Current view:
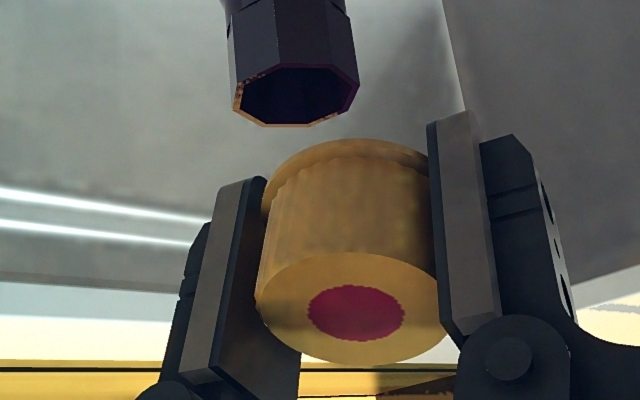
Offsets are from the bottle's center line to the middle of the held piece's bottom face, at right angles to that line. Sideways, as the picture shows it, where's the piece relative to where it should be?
Too far right
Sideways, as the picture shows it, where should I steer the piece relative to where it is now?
Further left
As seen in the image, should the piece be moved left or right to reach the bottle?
Left
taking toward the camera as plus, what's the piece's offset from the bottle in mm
+13.3 mm
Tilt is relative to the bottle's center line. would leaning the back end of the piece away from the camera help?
yes
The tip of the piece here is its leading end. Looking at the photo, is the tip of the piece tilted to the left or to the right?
To the right.
